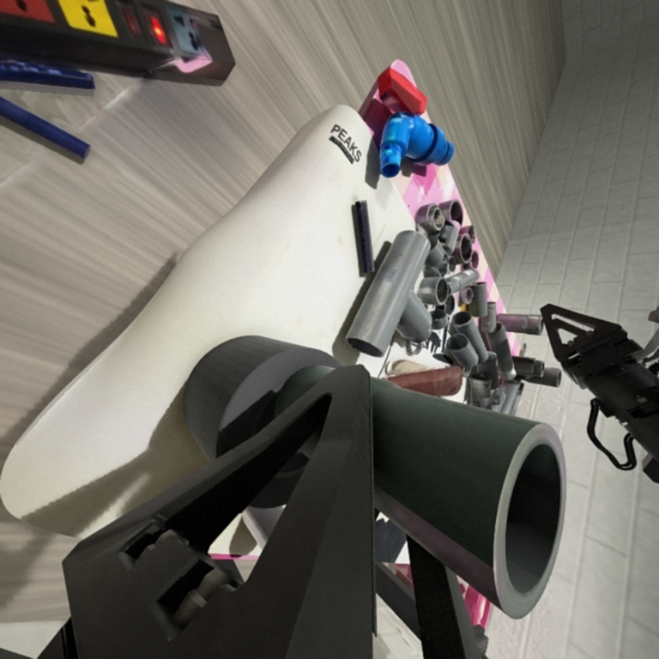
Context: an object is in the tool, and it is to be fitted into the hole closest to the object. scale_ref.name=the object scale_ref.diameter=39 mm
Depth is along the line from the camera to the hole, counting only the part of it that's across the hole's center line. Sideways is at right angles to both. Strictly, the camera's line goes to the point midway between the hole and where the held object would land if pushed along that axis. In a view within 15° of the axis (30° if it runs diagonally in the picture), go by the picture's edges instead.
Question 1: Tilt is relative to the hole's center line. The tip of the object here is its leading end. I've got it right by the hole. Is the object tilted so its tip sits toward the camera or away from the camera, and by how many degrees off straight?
Tip away from the camera, 9°
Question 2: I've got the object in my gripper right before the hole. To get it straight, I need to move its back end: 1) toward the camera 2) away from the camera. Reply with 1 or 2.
2
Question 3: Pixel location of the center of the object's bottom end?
[312, 404]
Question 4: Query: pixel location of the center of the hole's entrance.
[298, 426]
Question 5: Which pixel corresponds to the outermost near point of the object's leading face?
[281, 385]
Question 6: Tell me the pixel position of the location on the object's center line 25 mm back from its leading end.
[344, 419]
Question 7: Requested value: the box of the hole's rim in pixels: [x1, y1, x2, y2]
[254, 380, 333, 473]
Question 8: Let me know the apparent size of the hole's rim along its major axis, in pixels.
99
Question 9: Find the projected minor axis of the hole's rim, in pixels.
70
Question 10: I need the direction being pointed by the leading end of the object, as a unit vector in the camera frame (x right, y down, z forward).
[-0.55, 0.00, 0.83]
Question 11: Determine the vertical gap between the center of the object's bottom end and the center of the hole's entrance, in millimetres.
2.7
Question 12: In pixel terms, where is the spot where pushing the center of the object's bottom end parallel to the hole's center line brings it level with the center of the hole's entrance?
[309, 402]
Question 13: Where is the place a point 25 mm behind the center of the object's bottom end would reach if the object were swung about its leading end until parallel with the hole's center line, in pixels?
[349, 423]
